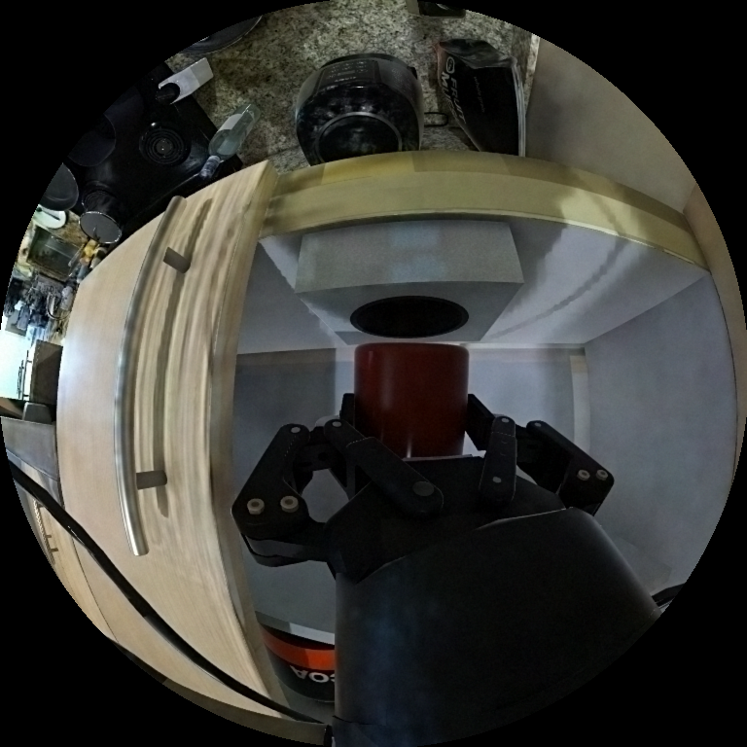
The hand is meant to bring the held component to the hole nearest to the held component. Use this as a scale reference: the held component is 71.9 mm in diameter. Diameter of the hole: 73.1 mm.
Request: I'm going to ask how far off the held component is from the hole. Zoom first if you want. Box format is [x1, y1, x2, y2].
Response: [250, 290, 580, 620]
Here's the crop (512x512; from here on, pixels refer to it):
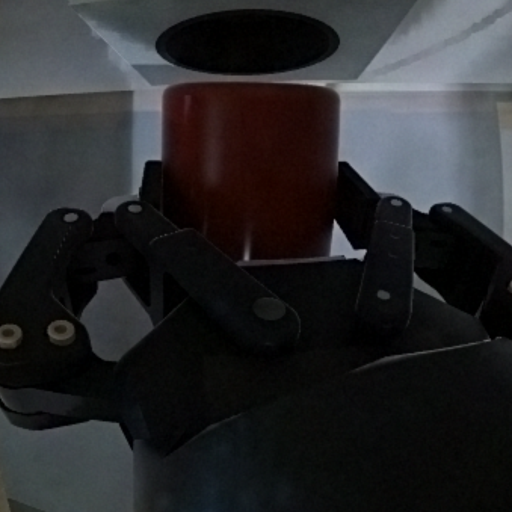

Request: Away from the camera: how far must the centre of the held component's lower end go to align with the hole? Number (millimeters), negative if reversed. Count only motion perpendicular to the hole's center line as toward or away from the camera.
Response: 11

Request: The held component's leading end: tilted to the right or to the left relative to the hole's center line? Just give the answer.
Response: Right

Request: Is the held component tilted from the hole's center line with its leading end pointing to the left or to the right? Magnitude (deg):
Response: Right, 2.7 deg

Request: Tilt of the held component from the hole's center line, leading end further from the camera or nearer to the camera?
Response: Nearer

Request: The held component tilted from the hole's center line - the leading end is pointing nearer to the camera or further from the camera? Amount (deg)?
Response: Nearer, 12.4 deg
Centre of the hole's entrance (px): (247, 49)
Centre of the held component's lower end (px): (251, 86)
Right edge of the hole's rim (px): (328, 48)
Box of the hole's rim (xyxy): [165, 14, 329, 73]
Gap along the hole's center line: 20 mm
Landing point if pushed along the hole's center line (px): (249, 39)
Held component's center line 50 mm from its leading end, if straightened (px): (253, 211)
